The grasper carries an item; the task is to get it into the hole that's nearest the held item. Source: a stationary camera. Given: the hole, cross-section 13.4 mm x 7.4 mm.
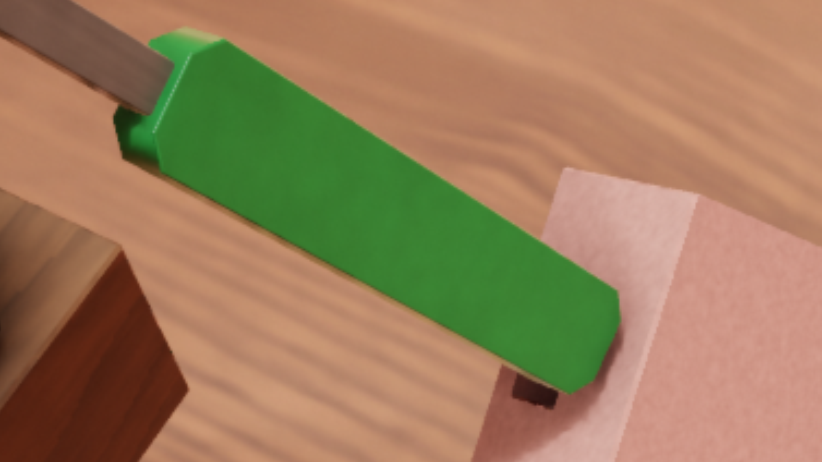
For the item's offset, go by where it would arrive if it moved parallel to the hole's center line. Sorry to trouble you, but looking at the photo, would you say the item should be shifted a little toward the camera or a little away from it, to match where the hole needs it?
away

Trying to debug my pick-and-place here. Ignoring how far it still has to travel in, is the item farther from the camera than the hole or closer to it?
Closer
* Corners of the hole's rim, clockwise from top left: (546, 280), (590, 292), (553, 411), (510, 396)
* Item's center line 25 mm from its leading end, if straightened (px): (406, 282)

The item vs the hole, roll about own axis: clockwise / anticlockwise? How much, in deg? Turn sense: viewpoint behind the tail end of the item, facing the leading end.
3 degrees clockwise

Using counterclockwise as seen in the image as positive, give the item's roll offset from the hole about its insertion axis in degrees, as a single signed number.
-3
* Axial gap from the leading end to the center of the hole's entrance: 2.5 mm
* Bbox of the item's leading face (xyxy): [548, 293, 629, 395]
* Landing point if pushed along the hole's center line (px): (604, 349)
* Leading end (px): (588, 343)
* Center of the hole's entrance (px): (549, 345)

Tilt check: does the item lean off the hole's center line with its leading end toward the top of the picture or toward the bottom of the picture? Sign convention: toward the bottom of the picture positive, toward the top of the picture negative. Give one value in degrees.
8

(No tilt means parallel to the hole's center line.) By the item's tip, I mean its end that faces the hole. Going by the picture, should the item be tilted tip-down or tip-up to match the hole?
tip-up

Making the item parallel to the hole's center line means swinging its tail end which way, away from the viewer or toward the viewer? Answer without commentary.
Away

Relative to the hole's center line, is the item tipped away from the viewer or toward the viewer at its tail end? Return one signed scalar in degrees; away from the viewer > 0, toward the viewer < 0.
-7
